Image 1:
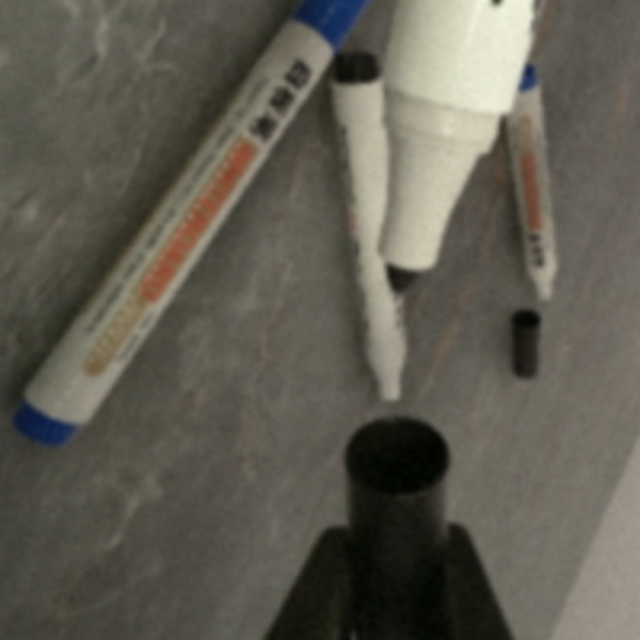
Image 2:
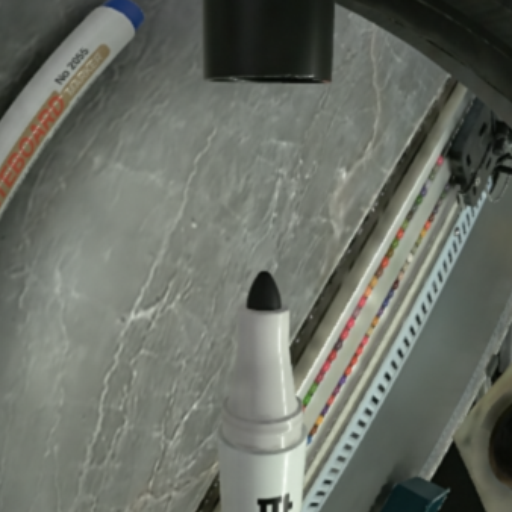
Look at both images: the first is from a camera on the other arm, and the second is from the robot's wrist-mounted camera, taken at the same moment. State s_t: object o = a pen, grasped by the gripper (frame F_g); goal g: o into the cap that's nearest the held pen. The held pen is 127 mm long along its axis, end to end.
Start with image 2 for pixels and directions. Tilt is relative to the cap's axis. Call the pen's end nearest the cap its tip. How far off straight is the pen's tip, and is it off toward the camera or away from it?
12.6°, away from the camera
